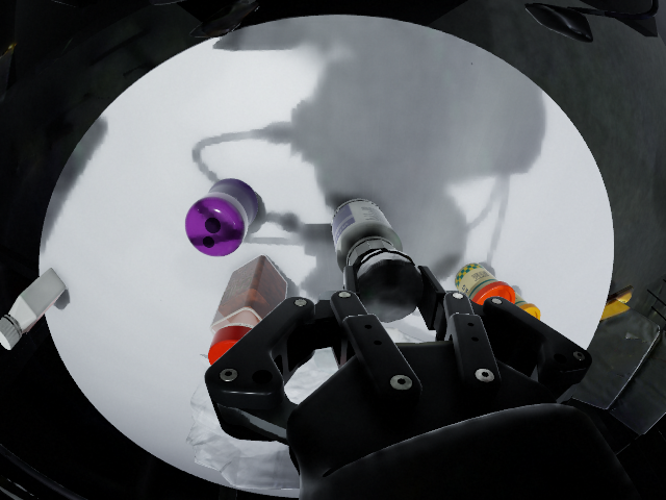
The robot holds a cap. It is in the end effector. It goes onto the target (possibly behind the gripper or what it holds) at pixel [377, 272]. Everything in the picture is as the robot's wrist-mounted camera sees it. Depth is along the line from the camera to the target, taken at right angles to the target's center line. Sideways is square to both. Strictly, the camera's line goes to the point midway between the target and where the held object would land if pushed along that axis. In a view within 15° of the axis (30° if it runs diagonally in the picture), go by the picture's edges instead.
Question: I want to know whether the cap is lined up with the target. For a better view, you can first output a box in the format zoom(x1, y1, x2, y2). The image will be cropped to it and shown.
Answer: zoom(320, 210, 430, 320)
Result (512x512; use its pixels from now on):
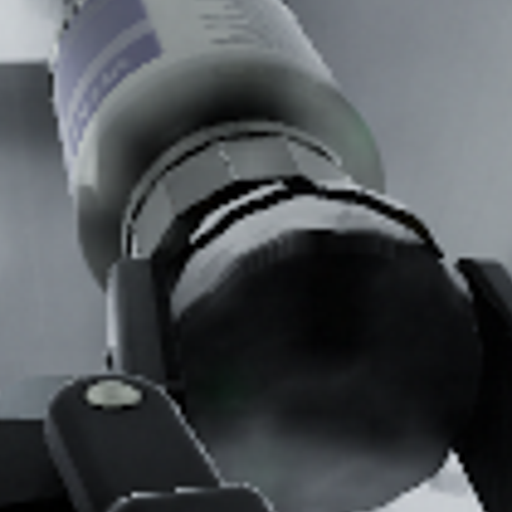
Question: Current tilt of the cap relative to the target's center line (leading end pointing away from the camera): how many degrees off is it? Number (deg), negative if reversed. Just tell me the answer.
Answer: 10.6
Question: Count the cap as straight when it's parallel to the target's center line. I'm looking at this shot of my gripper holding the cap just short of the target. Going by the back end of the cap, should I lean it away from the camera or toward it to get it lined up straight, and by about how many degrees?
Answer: Away from the camera, 10.6°
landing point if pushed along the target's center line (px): (283, 279)
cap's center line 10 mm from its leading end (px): (320, 365)
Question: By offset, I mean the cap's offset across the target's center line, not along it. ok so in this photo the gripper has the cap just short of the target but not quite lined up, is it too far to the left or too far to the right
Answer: too far to the right
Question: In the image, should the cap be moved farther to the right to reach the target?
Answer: No
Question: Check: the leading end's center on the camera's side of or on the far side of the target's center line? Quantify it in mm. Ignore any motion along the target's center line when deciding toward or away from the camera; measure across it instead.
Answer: 0 mm
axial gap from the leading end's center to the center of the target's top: 13 mm
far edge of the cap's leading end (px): (356, 460)
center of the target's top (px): (265, 288)
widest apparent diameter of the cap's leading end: 315 px
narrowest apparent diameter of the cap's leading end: 284 px
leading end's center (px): (305, 332)
